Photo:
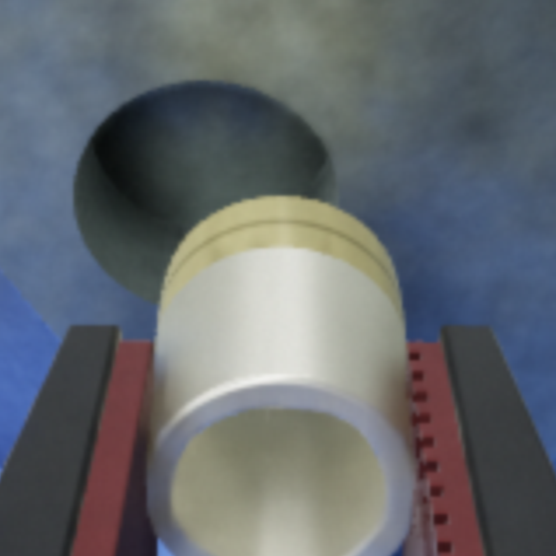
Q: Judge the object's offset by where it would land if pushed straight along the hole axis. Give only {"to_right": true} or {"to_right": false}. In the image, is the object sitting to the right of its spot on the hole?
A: {"to_right": true}

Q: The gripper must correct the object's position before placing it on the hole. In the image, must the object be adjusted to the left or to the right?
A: To the left

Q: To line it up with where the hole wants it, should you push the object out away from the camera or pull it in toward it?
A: Pull in
